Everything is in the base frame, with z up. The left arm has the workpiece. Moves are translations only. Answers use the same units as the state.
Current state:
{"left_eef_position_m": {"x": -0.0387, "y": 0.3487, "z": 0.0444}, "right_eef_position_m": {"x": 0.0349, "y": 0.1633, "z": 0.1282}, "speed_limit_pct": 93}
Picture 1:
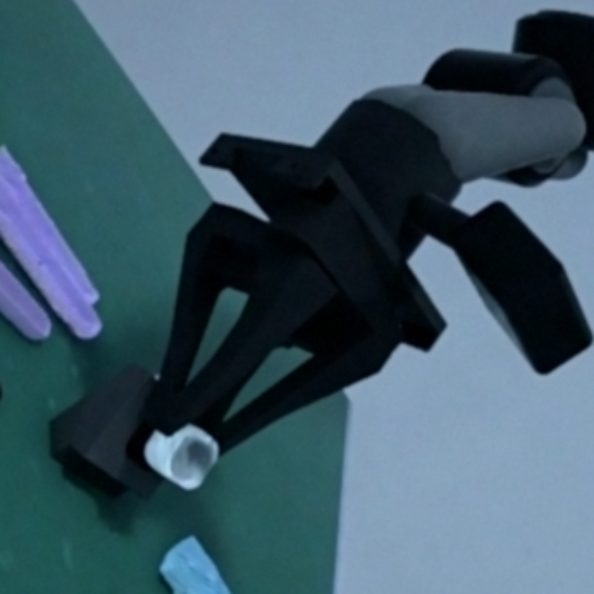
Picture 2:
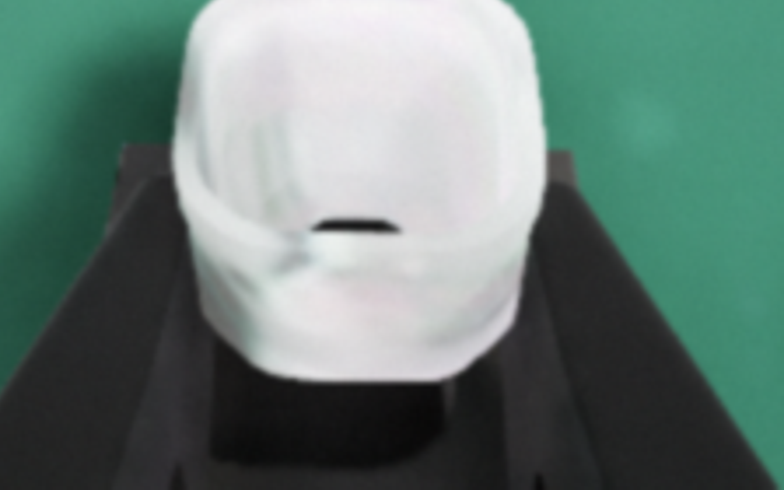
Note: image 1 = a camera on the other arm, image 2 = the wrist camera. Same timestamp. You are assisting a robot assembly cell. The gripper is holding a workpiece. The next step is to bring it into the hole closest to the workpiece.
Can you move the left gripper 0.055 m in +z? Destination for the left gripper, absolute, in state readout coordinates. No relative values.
{"x": -0.0387, "y": 0.3487, "z": 0.0994}
